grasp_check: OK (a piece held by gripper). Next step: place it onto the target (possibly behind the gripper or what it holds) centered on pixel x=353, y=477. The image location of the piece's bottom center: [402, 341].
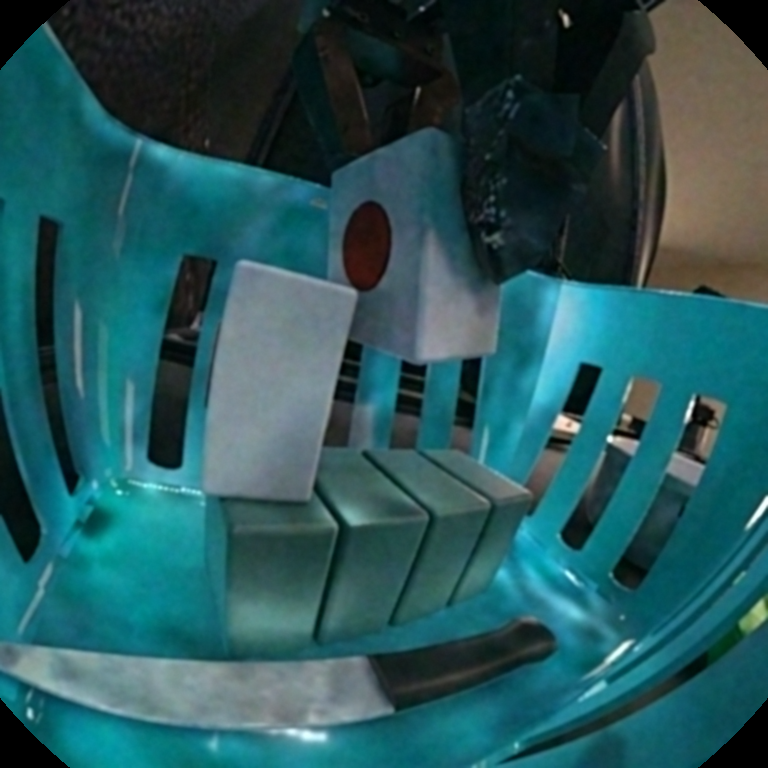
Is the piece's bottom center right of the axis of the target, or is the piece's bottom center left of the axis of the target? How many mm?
right, 3 mm

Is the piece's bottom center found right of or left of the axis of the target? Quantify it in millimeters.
right, 3 mm

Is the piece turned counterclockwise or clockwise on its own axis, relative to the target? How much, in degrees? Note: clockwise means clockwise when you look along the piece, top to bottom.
counterclockwise, 3°

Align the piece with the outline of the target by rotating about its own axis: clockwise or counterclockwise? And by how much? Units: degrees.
clockwise, 3°

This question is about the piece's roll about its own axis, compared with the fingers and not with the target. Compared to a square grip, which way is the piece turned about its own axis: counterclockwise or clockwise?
counterclockwise

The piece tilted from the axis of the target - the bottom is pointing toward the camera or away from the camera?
away

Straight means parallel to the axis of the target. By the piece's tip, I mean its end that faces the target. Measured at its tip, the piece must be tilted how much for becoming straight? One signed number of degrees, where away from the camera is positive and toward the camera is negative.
-10°

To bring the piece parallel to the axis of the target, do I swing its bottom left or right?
left

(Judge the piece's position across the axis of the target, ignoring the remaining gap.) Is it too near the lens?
No

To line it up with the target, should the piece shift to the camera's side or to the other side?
the camera's side
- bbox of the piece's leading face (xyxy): [325, 327, 496, 367]
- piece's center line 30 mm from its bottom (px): [409, 202]
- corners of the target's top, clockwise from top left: [289, 443], [355, 446], [433, 514], [349, 525]
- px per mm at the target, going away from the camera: 1.8
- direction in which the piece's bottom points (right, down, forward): [-0.04, 0.95, 0.31]
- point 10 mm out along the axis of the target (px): [363, 437]
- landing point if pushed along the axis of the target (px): [366, 478]
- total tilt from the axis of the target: 15°
